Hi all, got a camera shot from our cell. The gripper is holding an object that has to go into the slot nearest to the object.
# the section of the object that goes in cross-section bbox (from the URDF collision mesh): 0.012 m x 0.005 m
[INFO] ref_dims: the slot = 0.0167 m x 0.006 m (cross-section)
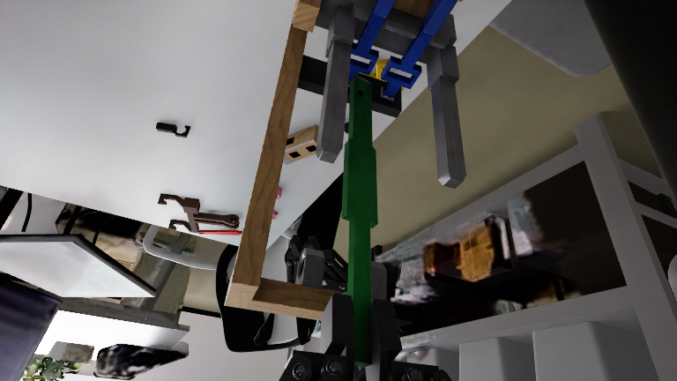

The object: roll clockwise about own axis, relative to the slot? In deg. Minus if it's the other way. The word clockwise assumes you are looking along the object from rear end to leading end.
10
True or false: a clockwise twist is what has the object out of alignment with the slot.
True
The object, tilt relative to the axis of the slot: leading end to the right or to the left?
left
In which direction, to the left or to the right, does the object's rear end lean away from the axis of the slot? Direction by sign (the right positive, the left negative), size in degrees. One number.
2
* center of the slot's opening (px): (357, 61)
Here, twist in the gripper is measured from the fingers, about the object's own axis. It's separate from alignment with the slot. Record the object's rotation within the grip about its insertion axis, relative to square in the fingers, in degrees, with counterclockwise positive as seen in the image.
-9°
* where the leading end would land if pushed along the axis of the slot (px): (362, 59)
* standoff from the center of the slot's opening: 18.2 mm
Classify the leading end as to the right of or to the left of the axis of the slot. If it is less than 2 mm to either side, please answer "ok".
right
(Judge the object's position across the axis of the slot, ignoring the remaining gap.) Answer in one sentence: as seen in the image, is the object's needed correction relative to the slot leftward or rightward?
Its needed correction is leftward.
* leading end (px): (360, 79)
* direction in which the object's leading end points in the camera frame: [0.04, -0.79, 0.61]
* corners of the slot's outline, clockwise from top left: (346, 52), (373, 61), (368, 69), (342, 61)
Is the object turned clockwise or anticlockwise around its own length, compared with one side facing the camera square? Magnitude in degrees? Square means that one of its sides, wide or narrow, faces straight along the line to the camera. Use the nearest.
clockwise, 31°
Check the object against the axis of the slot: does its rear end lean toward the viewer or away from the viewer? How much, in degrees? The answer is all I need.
toward, 6°
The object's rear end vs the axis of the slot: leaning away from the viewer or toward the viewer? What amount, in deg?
toward, 6°
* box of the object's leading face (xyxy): [352, 73, 369, 84]
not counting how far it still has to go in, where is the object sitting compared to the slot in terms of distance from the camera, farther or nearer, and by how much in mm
nearer, 2.1 mm
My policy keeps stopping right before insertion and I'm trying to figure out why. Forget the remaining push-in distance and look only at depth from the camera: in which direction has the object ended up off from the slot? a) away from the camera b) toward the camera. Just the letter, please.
b
